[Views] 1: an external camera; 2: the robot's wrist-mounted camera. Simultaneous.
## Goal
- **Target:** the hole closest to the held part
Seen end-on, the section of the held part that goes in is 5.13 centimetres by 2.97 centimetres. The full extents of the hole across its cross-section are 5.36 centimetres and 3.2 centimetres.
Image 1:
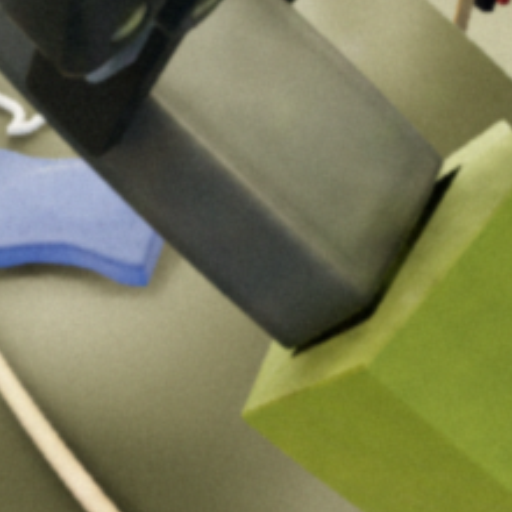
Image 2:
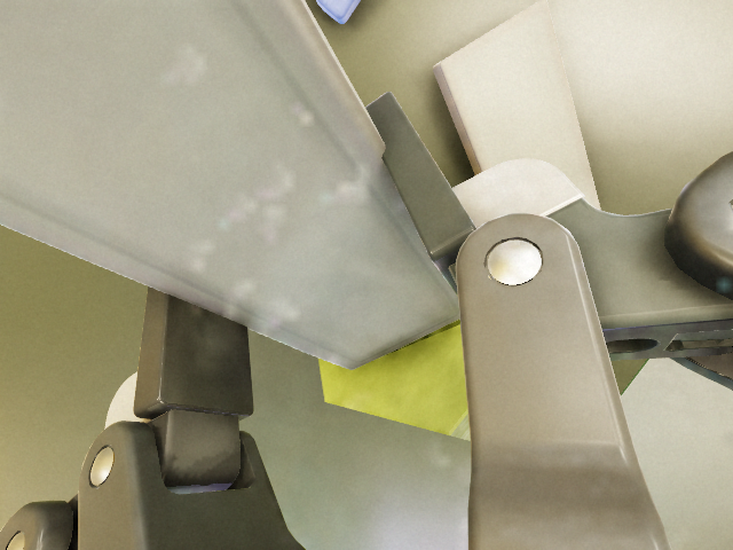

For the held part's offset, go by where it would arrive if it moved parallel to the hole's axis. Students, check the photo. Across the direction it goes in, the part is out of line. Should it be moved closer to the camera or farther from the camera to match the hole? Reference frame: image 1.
Farther

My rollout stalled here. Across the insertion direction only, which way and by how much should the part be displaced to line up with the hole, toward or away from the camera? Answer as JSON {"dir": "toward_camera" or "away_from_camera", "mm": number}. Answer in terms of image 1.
{"dir": "away_from_camera", "mm": 3.3}

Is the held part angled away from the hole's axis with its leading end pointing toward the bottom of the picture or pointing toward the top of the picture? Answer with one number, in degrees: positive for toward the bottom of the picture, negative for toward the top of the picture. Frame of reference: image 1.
-0.8

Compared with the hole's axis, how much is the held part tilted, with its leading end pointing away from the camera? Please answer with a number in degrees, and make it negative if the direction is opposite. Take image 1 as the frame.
0.7

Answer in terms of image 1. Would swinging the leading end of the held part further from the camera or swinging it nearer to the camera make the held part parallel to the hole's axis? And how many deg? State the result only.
0.7 degrees nearer

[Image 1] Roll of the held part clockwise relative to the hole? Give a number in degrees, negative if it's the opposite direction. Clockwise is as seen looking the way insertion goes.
-2.7
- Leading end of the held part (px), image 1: (374, 254)
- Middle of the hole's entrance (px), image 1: (379, 256)
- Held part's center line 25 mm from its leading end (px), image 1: (291, 174)
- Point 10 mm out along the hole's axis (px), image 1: (348, 226)
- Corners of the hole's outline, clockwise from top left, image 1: (384, 217), (464, 161), (372, 317), (286, 361)
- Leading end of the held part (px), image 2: (398, 309)
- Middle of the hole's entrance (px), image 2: (404, 303)
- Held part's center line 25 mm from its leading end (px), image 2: (368, 281)
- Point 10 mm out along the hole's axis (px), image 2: (395, 293)
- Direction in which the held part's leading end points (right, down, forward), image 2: [0.45, 0.43, 0.78]
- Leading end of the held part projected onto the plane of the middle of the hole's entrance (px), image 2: (400, 311)
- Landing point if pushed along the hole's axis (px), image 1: (380, 260)

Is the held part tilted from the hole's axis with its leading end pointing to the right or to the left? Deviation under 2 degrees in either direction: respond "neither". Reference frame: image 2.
neither

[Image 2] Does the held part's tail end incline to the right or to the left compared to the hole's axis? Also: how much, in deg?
1.0 degrees left
